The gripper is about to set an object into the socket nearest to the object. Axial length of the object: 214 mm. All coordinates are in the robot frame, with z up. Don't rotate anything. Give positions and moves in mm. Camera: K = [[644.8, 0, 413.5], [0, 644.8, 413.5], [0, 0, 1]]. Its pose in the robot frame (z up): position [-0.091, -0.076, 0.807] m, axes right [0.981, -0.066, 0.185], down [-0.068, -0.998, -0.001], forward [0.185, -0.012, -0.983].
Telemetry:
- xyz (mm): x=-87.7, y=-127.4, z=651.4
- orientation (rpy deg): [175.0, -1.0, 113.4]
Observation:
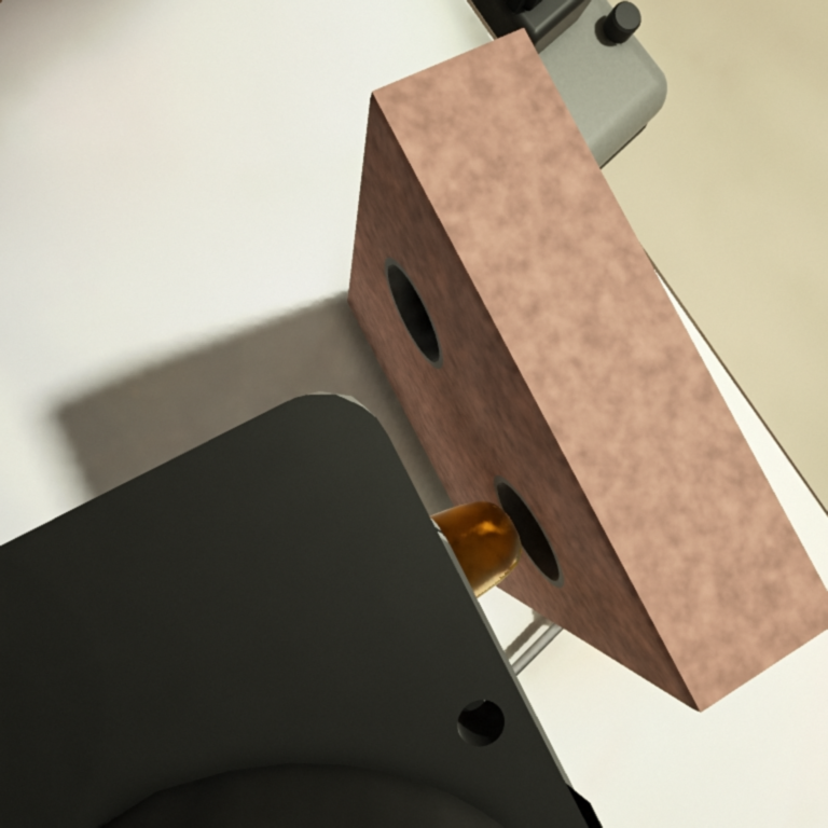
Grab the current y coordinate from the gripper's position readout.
-127.4
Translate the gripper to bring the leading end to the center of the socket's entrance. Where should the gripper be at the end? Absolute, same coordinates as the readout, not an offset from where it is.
x=-86.9, y=-127.3, z=659.5
